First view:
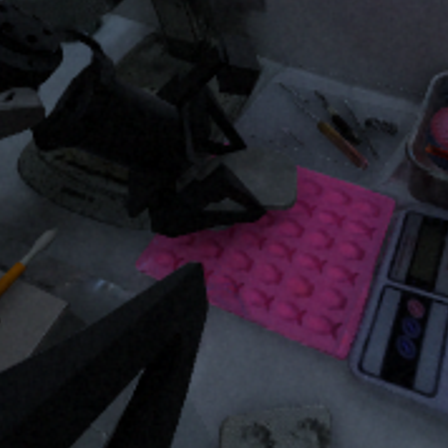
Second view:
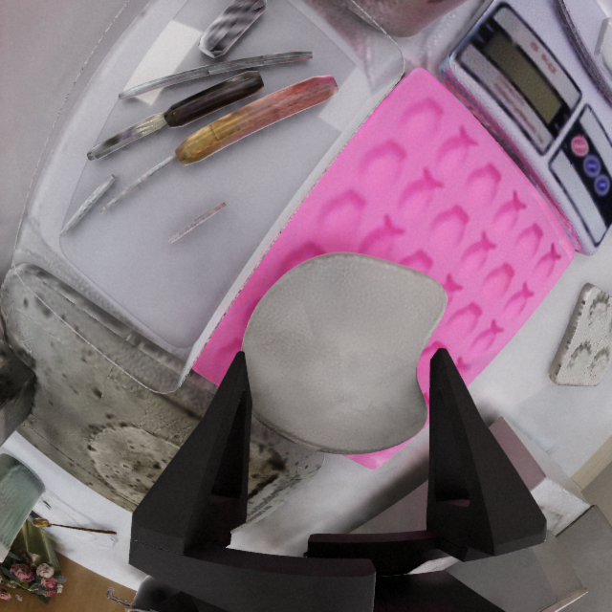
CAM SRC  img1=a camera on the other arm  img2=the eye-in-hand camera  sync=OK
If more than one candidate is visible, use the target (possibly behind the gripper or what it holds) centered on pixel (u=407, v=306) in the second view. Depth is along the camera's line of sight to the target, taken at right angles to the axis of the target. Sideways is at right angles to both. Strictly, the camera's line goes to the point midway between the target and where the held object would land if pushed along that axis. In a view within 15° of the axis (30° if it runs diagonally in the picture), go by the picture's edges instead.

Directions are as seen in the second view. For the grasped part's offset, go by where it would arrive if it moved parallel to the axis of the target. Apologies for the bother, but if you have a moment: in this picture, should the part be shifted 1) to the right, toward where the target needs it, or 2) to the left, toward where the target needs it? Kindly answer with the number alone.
1
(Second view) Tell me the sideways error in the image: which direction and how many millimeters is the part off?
Left, 36.2 mm
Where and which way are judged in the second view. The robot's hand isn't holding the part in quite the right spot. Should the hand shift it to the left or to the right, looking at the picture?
It should shift it to the right.
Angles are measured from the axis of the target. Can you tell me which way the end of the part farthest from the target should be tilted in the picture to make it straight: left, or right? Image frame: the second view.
Right
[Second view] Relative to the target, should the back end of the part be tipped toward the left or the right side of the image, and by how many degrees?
Toward the right side, 8 degrees
